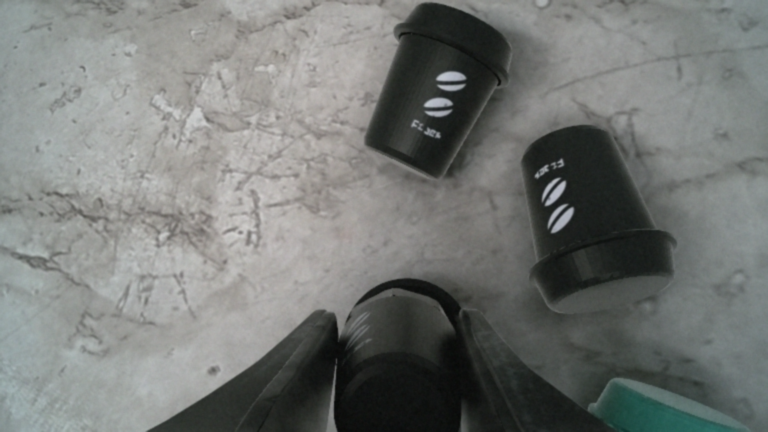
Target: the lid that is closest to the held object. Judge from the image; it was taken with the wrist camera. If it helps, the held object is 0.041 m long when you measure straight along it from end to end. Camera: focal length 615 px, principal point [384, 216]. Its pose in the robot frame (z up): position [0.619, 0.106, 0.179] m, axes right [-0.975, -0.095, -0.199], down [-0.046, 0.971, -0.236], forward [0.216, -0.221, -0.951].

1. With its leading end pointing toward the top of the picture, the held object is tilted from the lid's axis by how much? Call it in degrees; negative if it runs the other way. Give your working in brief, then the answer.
Leading end at [399, 343]
30 mm back along its center line: [397, 393]
If it were straight, that would be at [374, 338]
The difference has a component of 55.3 px toward the bottom of the picture
At about 4.8 px/mm, that's 55.3 / 4.8 = 11.5 mm
Its back end leans asin(11.5 / 30) = 23° that way, so its leading end points toward the top of the picture
=> 23

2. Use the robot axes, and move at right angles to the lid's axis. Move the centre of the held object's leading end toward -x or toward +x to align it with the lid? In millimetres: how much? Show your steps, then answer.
Move to the right ≈ 0.6 mm, along [-1.00, -0.10, 0.00]
Move toward the bottom of the picture ≈ 0.0 mm, along [-0.10, 1.00, 0.00]
x: 0.6 × -1.0 + 0.0 × -0.1 = -0.6 mm
=> -x, 0.6 mm

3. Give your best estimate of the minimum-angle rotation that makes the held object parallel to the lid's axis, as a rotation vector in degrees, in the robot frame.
[22, 11, 0]

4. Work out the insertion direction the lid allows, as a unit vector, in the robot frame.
[0.00, 0.00, -1.00]

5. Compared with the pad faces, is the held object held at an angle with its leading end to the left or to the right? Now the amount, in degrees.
left, 1 degree

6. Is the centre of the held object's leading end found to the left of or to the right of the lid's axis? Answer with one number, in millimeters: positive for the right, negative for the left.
-0.6

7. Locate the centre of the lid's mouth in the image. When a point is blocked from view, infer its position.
[405, 344]

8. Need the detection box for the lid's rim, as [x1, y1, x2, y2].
[348, 285, 465, 406]

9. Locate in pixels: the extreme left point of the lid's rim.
[347, 345]

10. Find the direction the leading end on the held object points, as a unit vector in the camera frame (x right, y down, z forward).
[0.03, -0.15, 0.99]

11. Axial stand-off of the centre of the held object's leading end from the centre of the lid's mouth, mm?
Hard to tell when looking along the axis: probably 0 to 18 mm. A look from the side would help.

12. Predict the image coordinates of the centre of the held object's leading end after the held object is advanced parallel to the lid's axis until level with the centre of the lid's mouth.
[403, 344]
